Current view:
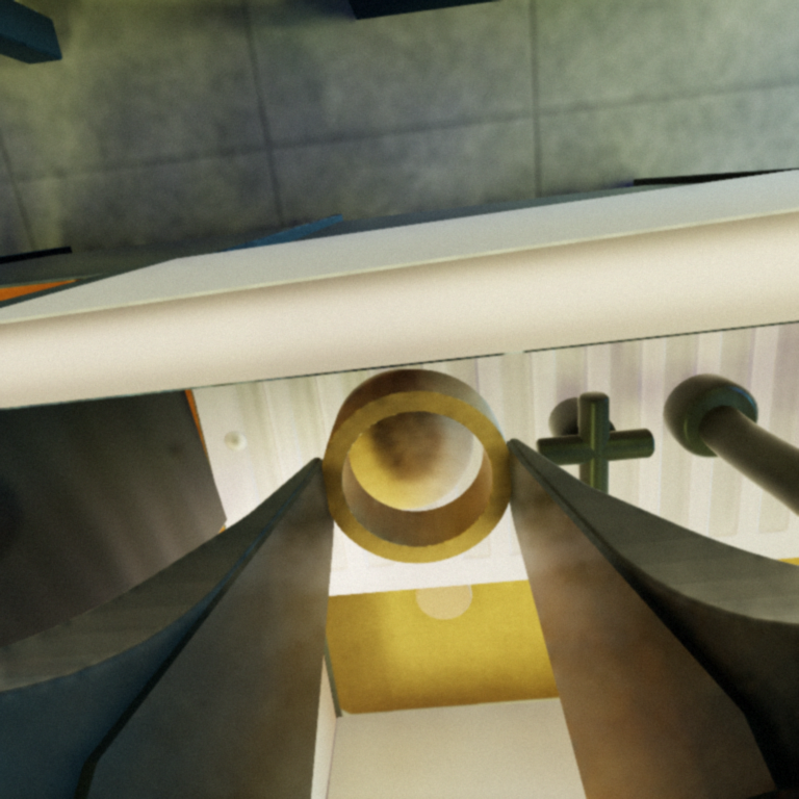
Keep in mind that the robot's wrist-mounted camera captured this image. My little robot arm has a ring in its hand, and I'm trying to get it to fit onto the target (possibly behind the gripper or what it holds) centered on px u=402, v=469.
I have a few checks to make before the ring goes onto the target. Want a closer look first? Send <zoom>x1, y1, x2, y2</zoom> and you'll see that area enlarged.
<zoom>280, 310, 550, 580</zoom>
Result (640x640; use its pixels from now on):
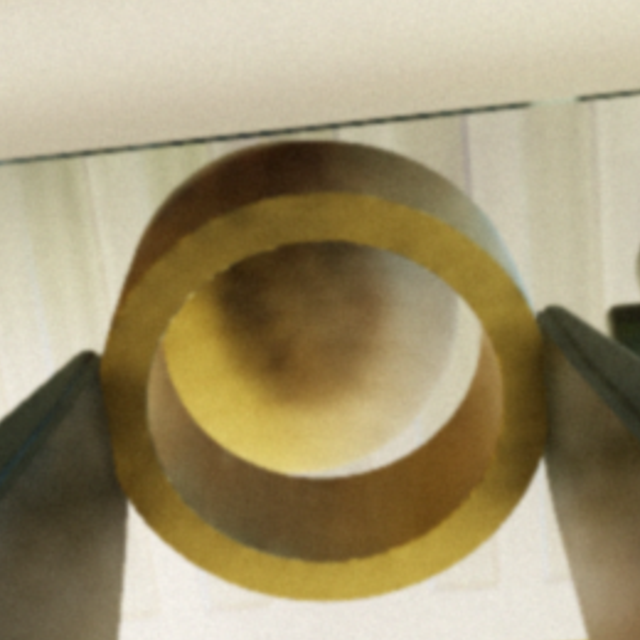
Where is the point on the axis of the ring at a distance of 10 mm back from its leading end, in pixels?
(323, 381)
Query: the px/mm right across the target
9.1
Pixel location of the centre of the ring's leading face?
(322, 337)
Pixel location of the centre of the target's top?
(290, 379)
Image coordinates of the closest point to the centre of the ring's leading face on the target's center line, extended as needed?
(290, 421)
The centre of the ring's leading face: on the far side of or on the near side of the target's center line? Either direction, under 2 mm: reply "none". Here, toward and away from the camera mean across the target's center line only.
Near side
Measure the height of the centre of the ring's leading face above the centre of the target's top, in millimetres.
9.8
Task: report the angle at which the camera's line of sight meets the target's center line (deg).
26
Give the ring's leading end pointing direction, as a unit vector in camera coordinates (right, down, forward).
[0.01, -0.33, 0.94]
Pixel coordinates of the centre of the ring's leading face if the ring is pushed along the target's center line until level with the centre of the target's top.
(320, 298)
